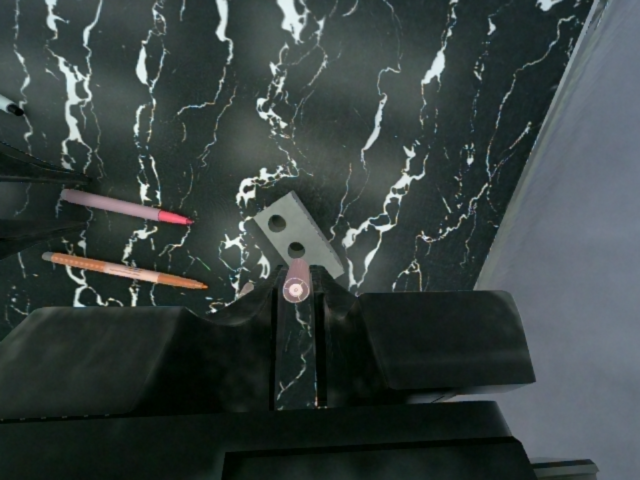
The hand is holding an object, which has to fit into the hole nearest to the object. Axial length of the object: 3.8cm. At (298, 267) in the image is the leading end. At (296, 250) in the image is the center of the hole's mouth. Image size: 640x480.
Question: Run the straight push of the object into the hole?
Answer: Not yet. Tilt the object's rear end 4 degrees farther from the camera, pivoting on its leading end. Shift the object 4 mm left and 3 mm farther from the camera. Then push it straight in.
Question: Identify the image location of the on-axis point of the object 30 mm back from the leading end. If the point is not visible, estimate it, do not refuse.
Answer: (296, 284)
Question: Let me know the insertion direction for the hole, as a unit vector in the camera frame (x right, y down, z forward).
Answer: [-0.05, -0.23, 0.97]
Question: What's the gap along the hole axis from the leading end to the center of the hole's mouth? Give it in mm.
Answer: Hard to tell at this size: about 34 to 55 mm. A closer look would help.
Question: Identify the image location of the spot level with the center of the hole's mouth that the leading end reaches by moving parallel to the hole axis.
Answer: (300, 248)
